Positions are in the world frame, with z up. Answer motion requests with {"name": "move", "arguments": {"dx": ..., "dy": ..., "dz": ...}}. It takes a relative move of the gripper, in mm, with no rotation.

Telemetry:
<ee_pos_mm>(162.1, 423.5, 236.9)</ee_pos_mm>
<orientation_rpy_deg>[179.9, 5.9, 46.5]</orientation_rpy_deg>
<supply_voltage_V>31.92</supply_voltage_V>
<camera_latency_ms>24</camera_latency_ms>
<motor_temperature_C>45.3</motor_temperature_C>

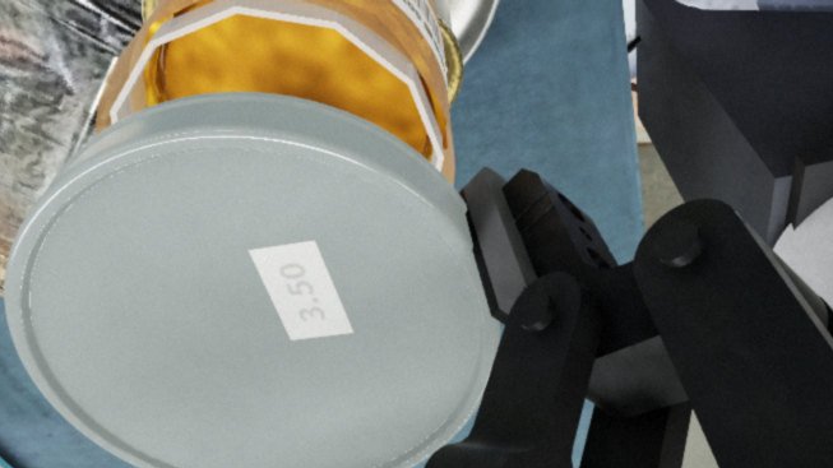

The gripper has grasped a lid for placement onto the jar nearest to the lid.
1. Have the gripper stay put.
{"name": "move", "arguments": {"dx": 0.0, "dy": 0.0, "dz": 0.0}}

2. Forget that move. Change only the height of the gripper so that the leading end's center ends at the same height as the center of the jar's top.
{"name": "move", "arguments": {"dx": 0.0, "dy": 0.0, "dz": -43.6}}
